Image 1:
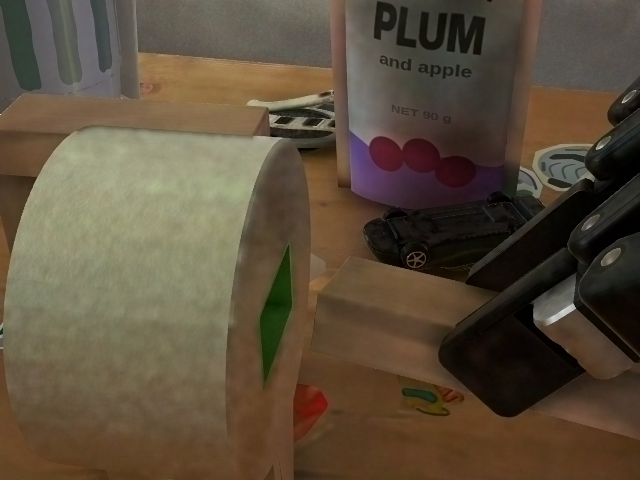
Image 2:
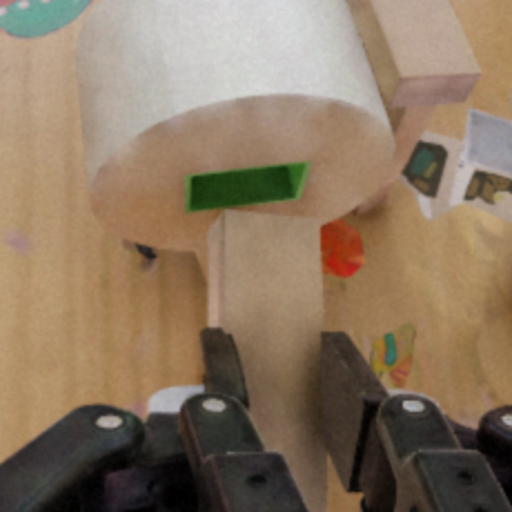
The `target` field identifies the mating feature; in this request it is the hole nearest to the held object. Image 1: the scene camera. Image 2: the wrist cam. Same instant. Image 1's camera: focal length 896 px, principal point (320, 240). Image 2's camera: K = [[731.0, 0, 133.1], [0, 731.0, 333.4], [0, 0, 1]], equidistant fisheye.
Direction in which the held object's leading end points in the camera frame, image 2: [0.02, -0.97, 0.22]
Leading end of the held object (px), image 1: (330, 301)

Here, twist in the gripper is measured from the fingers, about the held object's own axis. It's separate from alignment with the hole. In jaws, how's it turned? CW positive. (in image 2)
+10°

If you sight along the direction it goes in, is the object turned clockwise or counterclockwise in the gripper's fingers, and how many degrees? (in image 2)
Clockwise, 10 degrees

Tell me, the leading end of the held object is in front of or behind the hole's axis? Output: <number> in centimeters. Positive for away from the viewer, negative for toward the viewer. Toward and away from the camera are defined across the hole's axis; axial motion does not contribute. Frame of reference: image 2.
-0.3

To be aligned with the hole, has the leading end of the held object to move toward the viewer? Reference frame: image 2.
No
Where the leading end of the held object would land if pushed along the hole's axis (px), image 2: (253, 180)
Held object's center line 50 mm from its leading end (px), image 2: (266, 425)
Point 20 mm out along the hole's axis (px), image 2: (260, 257)
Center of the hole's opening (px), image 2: (245, 187)
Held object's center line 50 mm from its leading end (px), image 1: (547, 356)
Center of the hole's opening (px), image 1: (277, 311)

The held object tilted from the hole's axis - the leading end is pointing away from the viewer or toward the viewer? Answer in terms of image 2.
Toward
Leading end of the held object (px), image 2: (262, 223)

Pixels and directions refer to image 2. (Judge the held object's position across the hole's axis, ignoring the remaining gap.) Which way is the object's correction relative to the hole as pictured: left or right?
Left

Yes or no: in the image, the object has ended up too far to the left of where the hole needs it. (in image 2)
No
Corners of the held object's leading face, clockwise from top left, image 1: (349, 254), (341, 308), (309, 351), (317, 293)

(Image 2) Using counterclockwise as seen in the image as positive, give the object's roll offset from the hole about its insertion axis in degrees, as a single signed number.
-13

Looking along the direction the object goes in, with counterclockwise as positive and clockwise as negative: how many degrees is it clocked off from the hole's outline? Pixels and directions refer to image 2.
-13°
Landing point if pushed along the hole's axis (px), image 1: (278, 296)

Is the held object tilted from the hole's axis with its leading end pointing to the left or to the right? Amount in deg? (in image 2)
Right, 9°
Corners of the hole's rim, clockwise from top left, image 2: (190, 176), (305, 163), (295, 198), (189, 211)
